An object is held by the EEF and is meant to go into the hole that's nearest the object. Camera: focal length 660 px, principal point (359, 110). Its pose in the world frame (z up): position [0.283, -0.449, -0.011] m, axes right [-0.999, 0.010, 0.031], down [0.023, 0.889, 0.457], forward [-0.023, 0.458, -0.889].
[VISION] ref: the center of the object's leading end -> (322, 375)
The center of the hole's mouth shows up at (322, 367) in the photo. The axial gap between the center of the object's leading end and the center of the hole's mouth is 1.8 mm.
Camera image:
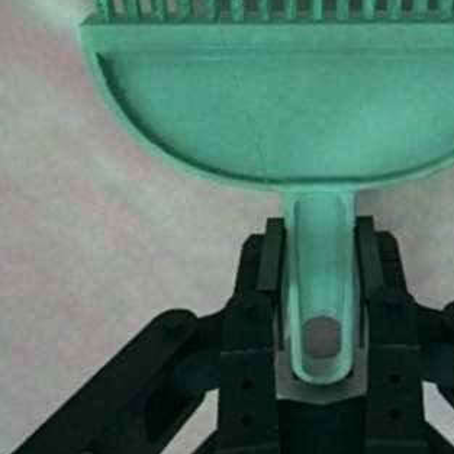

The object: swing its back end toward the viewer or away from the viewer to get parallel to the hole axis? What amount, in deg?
Toward, 1°
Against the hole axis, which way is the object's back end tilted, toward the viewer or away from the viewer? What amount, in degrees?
Away, 1°
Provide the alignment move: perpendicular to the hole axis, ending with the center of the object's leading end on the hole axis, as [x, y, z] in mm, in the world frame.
[0.2, 0.0, -5.1]
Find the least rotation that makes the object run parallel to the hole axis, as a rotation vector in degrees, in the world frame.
[-1, 0, 1]
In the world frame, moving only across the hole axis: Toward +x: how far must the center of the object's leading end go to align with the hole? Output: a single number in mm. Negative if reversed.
0.2
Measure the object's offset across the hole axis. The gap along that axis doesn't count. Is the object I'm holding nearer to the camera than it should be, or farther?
It's nearer than it should be.
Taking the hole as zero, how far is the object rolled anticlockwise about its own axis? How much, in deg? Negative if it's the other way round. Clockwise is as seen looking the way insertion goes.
2
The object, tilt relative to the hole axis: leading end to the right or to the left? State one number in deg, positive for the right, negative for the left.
-1
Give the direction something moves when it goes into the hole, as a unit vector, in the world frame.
[0.00, 1.00, 0.00]
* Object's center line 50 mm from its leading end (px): (320, 265)
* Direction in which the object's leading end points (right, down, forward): [-0.01, 0.90, 0.44]
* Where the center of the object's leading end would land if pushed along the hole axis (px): (322, 379)
